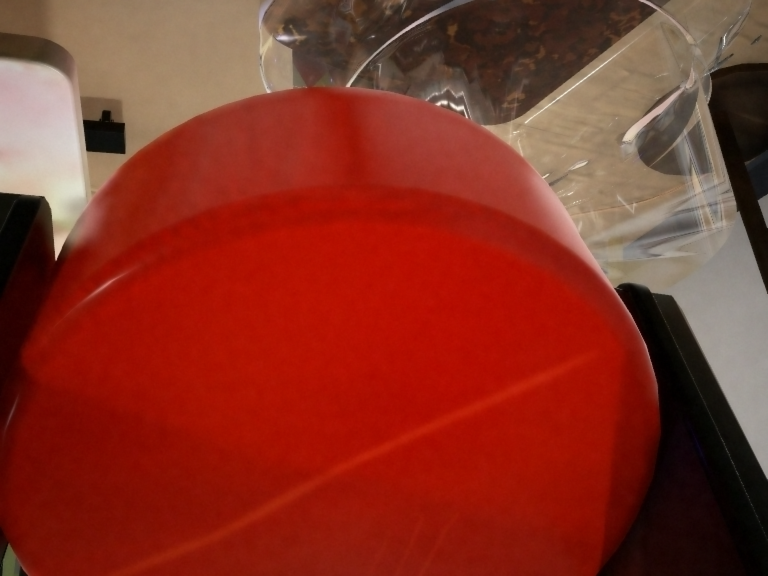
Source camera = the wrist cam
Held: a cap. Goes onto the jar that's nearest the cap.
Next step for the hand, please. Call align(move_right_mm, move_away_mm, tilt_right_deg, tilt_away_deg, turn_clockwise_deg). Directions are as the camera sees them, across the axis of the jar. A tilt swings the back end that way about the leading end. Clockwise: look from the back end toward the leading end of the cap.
align(25.0, 16.7, -7, 33, 0)
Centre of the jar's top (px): (534, 261)
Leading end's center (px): (329, 347)
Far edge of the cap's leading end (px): (385, 522)
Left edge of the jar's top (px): (343, 283)
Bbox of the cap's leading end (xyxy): [48, 86, 585, 531]
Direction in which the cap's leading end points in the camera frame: [-0.12, -0.52, 0.84]
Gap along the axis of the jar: 15.3 mm
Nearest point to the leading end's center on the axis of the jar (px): (553, 371)
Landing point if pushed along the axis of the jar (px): (322, 222)
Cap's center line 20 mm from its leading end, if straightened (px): (338, 543)
